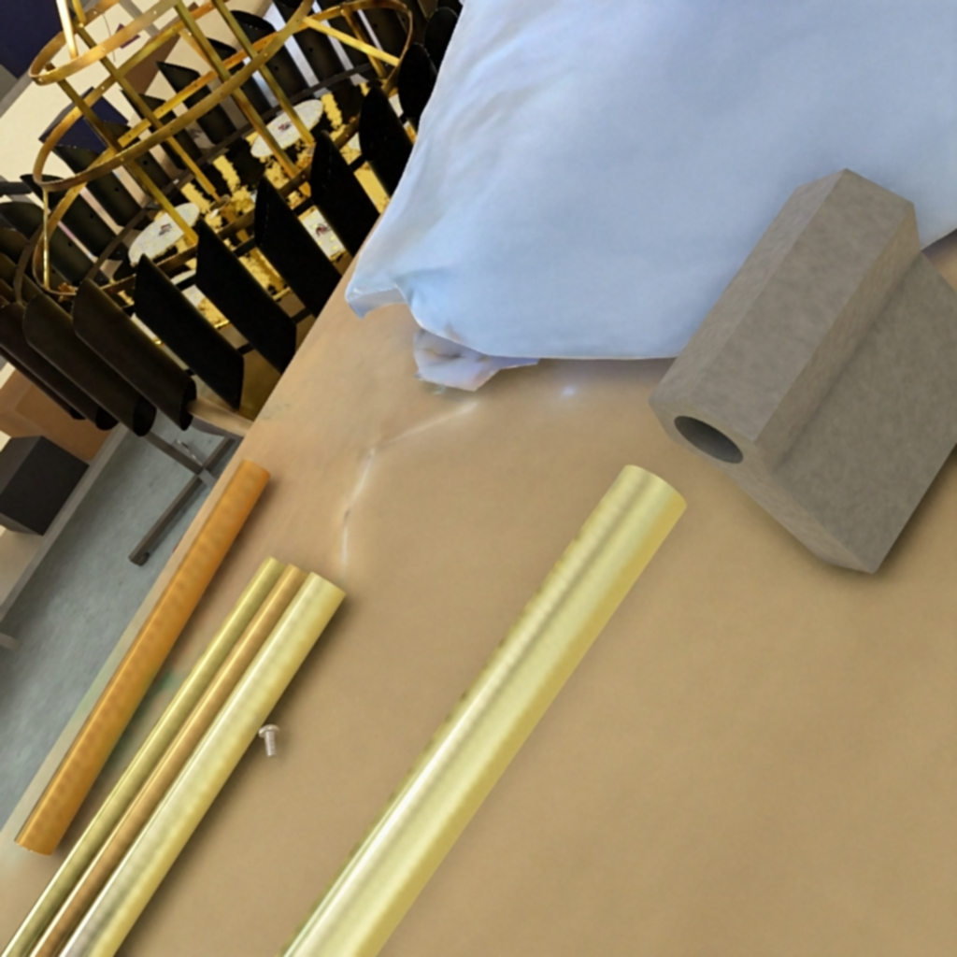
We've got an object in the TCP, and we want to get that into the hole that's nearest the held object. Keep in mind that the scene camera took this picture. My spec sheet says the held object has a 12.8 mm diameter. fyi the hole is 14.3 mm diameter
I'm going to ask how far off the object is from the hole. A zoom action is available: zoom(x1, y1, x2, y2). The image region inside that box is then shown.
zoom(450, 290, 950, 790)
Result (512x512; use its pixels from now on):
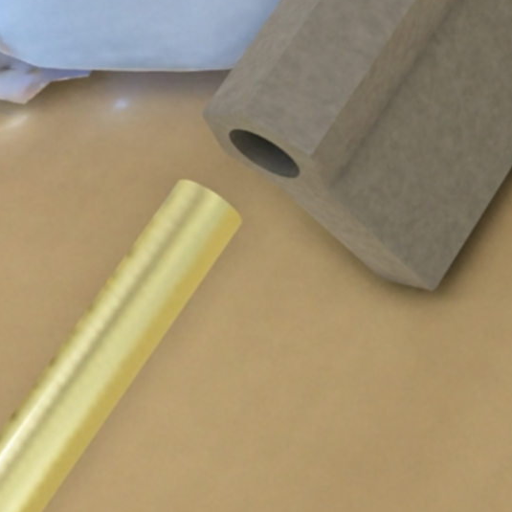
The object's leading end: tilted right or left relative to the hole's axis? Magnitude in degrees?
Right, 1 degree
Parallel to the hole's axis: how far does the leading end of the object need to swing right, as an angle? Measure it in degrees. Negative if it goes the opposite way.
-1
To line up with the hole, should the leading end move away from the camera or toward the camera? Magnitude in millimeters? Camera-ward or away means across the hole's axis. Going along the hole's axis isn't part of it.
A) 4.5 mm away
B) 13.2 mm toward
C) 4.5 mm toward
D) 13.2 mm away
A
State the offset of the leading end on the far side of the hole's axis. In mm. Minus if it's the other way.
-4.5
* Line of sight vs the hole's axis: 71 degrees
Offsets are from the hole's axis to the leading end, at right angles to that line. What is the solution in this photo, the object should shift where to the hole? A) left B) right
B
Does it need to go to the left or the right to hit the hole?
right
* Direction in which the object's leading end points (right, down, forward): [0.59, -0.79, 0.17]
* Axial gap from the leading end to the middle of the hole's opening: 14.1 mm
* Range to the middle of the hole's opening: 16.1 cm
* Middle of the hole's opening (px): [263, 153]
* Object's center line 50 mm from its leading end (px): [38, 446]
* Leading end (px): [209, 202]
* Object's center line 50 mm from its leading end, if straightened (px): [41, 447]
